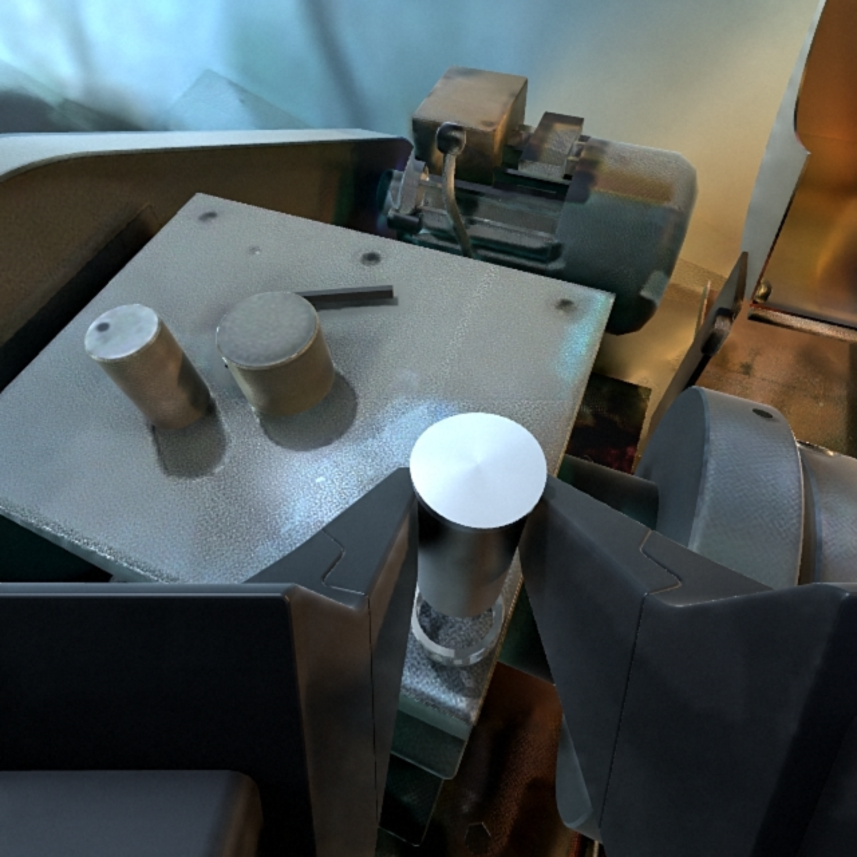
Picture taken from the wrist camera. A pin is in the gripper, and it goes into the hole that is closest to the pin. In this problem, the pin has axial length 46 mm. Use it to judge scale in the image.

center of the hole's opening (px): (455, 606)
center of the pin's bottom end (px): (459, 574)
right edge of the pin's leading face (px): (503, 574)
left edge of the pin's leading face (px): (415, 573)
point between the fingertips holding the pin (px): (459, 493)
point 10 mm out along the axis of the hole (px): (455, 596)
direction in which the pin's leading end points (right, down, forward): [-0.02, 0.60, 0.80]
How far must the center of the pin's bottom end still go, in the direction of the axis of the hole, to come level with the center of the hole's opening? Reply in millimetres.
Unclear when looking along the axis: roughly 10 to 26 mm. A side view would help.
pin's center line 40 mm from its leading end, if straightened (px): (459, 502)
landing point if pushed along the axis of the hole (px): (459, 597)
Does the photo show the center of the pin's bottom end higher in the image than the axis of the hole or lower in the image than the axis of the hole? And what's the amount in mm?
higher, 2.3 mm
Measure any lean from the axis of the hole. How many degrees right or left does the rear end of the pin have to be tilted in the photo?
4° left.
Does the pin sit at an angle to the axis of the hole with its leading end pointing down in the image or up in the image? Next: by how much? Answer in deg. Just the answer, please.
down, 5°
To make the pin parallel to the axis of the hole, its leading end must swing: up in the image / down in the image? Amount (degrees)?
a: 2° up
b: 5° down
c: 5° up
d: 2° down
c
